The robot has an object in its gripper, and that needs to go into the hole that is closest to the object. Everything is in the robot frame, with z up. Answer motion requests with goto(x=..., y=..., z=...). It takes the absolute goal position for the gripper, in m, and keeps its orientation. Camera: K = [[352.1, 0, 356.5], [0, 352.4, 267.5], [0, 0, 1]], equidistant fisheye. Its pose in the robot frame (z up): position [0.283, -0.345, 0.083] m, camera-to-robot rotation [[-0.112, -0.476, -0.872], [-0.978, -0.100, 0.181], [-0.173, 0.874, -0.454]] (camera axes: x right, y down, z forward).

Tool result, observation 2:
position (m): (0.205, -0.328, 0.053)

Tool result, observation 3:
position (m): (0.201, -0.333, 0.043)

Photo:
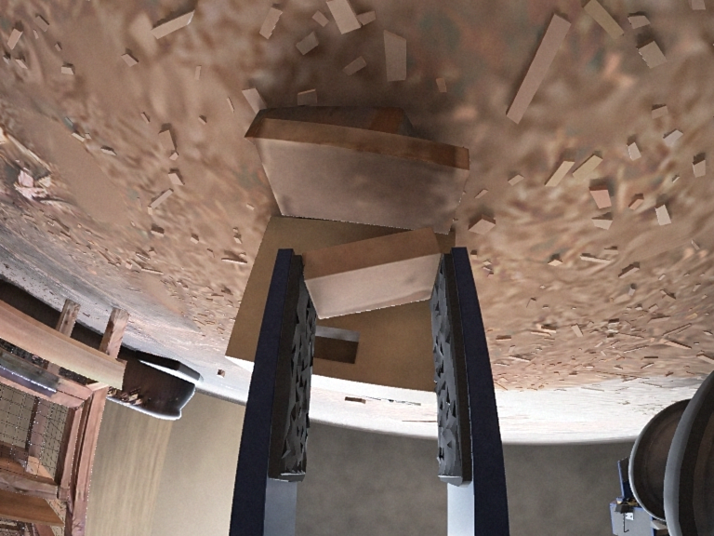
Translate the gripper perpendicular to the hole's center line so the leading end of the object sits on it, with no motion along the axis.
goto(x=0.201, y=-0.308, z=0.052)
